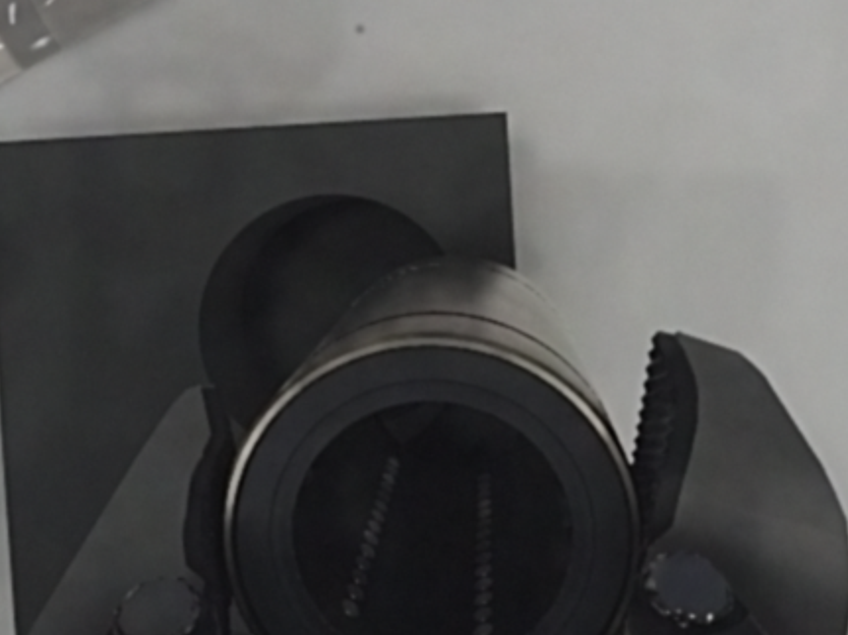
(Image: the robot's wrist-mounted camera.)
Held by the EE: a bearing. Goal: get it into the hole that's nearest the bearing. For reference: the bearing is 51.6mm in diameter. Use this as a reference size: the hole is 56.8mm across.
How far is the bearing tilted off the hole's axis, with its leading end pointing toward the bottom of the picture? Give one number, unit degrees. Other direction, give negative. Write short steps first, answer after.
Leading end at (454, 378)
50 mm back along its center line: (440, 476)
If it were straight, that would be at (447, 442)
The difference has a component of 34.2 px toward the bottom of the picture
At about 6.85 px/mm, that's 34.2 / 6.85 = 5.0 mm
Its tail end leans asin(5.0 / 50) = 6° that way, so its leading end points toward the top of the picture
Answer: -6

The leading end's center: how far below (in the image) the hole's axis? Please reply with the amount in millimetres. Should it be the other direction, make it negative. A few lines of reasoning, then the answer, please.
Leading end at (454, 378), hole at (333, 328)
Gap along the axis ≈ 3.5 mm
Pushed straight in, it lands at (454, 375)
Its miss has a component of 46.8 px toward the bottom of the picture
Scale that way ≈ 4.73 px/mm
Offset = 46.8 / 4.73 = 9.9 mm
Answer: 9.9

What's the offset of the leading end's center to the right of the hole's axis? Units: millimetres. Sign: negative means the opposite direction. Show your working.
Leading end at (454, 378), hole at (333, 328)
Gap along the axis ≈ 3.5 mm
Pushed straight in, it lands at (454, 375)
Its miss has a component of 121.1 px to the right
Scale that way ≈ 4.74 px/mm
Offset = 121.1 / 4.74 = 25.5 mm
Answer: 25.5

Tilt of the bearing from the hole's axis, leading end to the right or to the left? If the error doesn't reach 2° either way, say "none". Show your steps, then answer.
Leading end at (454, 378)
50 mm back along its center line: (440, 476)
If it were straight, that would be at (447, 442)
The difference has a component of 7.5 px to the left
At about 6.89 px/mm, that's 7.5 / 6.89 = 1.1 mm
Its tail end leans asin(1.1 / 50) = 1° that way, so its leading end points to the right
Answer: none

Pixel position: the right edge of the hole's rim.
(468, 328)

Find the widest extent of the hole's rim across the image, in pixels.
270 px

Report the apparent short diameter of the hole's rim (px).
267 px

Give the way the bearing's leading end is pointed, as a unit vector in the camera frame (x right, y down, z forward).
[0.02, -0.12, 0.99]
